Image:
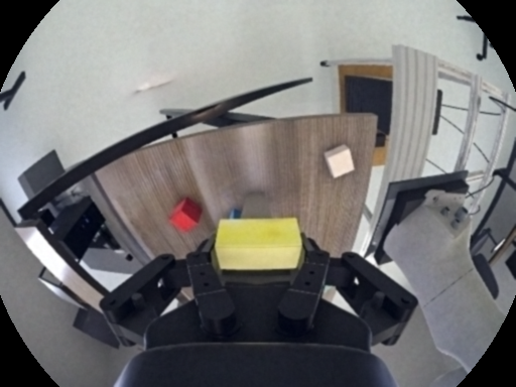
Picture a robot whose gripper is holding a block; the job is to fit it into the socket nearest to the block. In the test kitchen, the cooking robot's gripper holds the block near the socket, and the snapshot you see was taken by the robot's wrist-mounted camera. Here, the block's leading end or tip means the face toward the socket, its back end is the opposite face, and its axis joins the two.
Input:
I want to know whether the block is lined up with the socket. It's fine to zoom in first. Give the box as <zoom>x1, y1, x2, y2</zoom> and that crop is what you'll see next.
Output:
<zoom>180, 200, 360, 380</zoom>
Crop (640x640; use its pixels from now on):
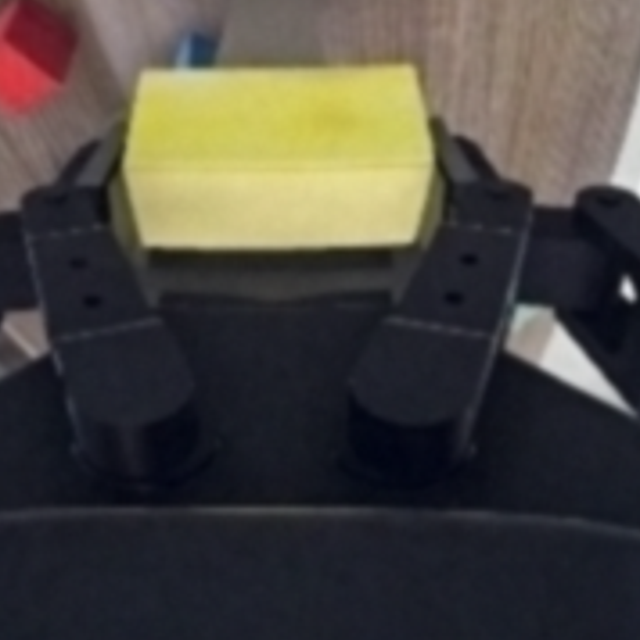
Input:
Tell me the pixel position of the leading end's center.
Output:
(277, 199)
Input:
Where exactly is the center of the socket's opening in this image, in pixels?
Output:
(270, 212)
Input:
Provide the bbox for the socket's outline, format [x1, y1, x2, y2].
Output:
[131, 158, 409, 267]
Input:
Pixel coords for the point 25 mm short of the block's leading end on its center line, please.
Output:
(275, 127)
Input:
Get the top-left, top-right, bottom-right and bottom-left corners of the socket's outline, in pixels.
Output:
(148, 158), (392, 158), (409, 267), (131, 267)
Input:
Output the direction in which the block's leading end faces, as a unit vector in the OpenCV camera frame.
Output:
[0.02, 0.82, 0.57]
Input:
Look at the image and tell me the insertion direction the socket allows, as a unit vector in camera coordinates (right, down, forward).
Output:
[-0.01, 0.82, 0.58]
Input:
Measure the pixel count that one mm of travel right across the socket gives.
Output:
4.1
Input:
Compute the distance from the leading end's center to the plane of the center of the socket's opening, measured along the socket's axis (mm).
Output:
10.0 mm
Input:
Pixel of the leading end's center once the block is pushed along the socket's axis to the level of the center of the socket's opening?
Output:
(277, 223)
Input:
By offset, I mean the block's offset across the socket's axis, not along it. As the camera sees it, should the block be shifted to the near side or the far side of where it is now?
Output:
the far side
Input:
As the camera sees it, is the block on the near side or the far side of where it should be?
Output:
the near side
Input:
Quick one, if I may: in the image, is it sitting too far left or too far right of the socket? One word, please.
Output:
right
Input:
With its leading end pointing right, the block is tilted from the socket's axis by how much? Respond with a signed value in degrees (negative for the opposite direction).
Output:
2
